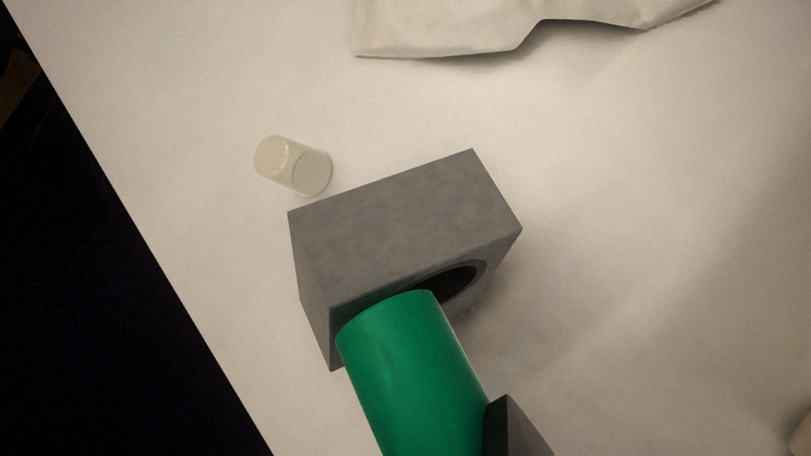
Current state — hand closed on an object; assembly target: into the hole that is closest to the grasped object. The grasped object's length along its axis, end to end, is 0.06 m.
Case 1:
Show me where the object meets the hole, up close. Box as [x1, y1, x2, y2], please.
[260, 86, 630, 456]
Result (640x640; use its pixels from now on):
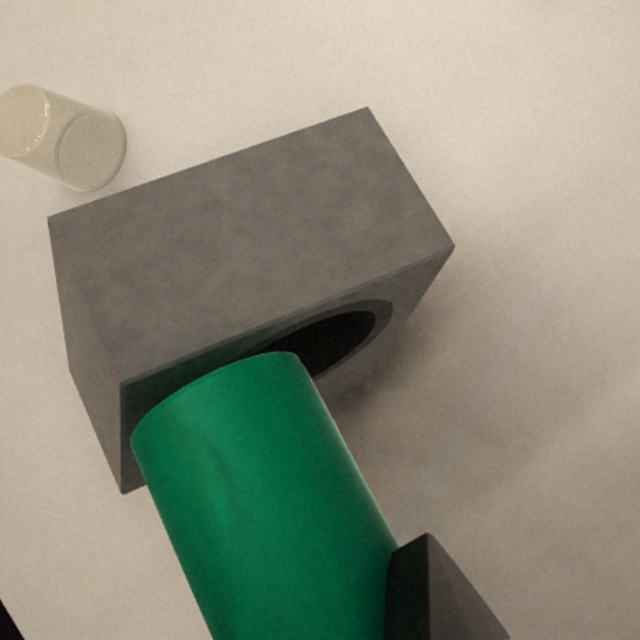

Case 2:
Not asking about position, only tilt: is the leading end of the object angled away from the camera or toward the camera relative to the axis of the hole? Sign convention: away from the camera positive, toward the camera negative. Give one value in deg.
+1

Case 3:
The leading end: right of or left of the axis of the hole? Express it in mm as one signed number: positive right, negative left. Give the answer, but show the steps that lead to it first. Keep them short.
Leading end at (215, 399), hole at (291, 363)
Gap along the axis ≈ 5.5 mm
Pushed straight in, it lands at (201, 370)
Its miss has a component of 82.6 px left
Scale that way ≈ 5.69 px/mm
Offset = 82.6 / 5.69 = 14.5 mm
Final answer: -14.5

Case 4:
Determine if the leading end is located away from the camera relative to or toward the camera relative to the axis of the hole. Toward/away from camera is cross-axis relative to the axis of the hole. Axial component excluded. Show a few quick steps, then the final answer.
Leading end at (215, 399), hole at (291, 363)
Gap along the axis ≈ 5.5 mm
Pushed straight in, it lands at (201, 370)
Its miss has a component of 34.7 px toward the camera
Scale that way ≈ 1.52 px/mm
Offset = 34.7 / 1.52 = 22.8 mm
Final answer: toward
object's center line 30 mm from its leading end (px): (300, 574)
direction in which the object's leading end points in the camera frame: [-0.44, -0.81, 0.39]
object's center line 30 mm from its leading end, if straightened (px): (299, 575)
